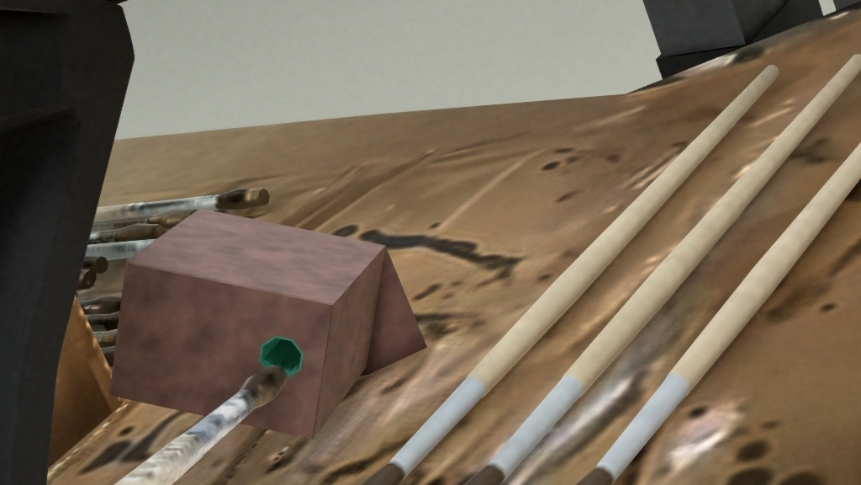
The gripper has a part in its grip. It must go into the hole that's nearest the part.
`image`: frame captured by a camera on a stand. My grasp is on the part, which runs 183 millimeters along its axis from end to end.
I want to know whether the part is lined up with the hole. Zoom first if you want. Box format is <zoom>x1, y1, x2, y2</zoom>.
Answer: <zoom>240, 310, 360, 430</zoom>
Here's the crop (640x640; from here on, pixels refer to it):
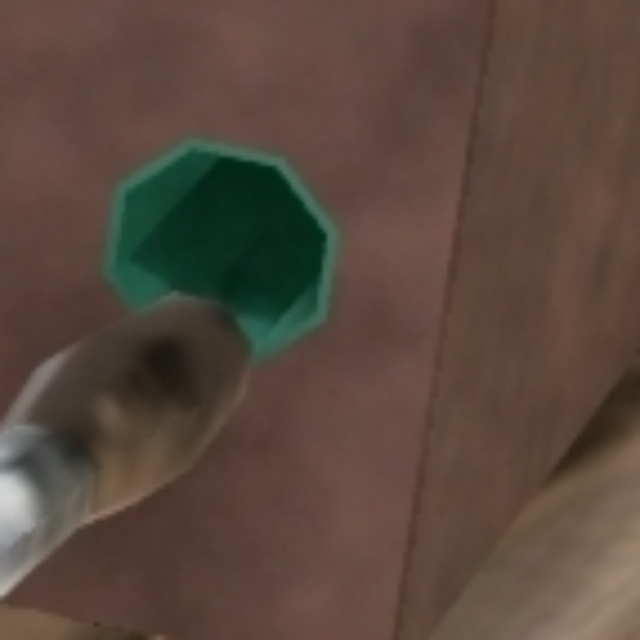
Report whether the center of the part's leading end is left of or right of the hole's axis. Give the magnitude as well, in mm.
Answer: right, 1.5 mm
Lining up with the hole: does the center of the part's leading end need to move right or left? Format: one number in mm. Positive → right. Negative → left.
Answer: -1.5
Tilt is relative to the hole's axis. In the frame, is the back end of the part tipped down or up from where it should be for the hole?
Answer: up
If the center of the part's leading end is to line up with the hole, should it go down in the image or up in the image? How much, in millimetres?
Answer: up, 0.5 mm
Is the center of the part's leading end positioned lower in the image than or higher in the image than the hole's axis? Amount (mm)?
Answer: lower, 0.5 mm
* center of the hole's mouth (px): (220, 253)
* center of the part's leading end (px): (190, 355)
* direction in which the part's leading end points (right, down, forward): [0.22, -0.17, 0.96]
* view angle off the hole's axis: 21 degrees
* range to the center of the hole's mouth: 34.9 cm
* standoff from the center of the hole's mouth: 9.9 mm
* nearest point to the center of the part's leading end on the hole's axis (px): (145, 337)
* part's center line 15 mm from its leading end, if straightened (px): (68, 493)
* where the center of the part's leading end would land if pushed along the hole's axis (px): (264, 270)
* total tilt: 3 degrees
